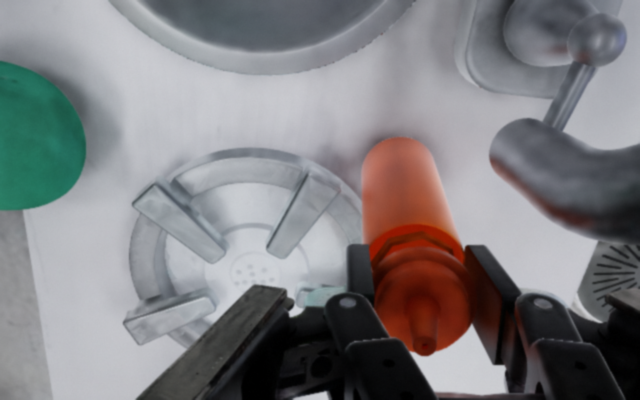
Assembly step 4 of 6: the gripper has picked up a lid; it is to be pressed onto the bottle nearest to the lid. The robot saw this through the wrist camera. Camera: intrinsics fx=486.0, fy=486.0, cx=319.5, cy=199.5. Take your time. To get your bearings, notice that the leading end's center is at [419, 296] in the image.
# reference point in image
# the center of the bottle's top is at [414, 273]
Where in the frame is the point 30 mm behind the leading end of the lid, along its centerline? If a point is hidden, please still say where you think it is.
[431, 343]
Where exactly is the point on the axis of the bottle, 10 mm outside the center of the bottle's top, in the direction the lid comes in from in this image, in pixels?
[419, 291]
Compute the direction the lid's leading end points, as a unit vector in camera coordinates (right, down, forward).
[0.10, -0.23, 0.97]
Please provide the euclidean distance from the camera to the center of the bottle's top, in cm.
16.9 cm
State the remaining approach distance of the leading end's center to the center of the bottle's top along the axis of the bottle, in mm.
7.9 mm
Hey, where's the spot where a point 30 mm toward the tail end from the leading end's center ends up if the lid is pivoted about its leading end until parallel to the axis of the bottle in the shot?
[438, 363]
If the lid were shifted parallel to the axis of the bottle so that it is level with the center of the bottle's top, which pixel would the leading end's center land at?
[415, 282]
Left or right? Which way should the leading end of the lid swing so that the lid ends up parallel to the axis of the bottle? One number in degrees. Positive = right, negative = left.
-1
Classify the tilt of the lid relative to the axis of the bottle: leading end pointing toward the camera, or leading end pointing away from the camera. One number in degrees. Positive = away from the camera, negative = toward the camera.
+13
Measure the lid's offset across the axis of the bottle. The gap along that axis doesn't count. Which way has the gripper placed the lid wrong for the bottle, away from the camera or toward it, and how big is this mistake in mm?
Away from the camera, 3.7 mm.
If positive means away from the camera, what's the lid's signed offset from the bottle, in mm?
+3.7 mm
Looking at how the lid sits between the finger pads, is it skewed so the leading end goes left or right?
Right
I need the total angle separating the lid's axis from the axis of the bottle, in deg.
13°
